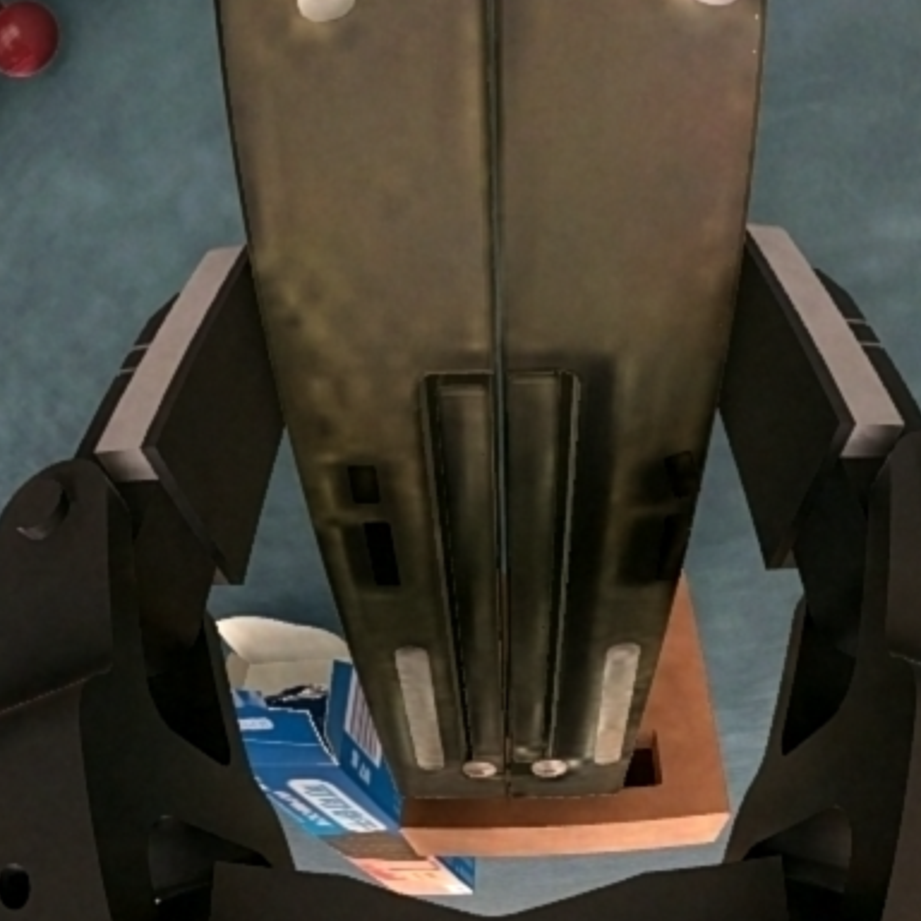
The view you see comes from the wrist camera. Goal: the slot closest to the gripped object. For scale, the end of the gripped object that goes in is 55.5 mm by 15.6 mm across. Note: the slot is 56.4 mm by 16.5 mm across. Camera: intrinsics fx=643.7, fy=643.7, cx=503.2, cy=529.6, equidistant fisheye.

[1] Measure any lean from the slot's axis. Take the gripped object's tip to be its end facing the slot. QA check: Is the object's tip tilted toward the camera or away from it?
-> The tip is tilted 3° toward the camera.
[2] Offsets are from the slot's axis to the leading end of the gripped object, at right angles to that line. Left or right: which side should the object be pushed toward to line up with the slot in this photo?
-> right
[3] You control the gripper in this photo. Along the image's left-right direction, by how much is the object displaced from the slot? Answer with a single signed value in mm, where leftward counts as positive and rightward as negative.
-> +11.2 mm
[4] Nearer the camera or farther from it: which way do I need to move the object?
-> Farther from it.
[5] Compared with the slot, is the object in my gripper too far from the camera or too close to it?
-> It's too close to the camera.
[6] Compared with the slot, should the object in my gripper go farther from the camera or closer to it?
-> It should go farther from the camera.
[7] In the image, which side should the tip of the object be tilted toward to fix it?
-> Right
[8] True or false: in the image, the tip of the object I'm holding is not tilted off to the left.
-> False
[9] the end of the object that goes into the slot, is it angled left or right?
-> left
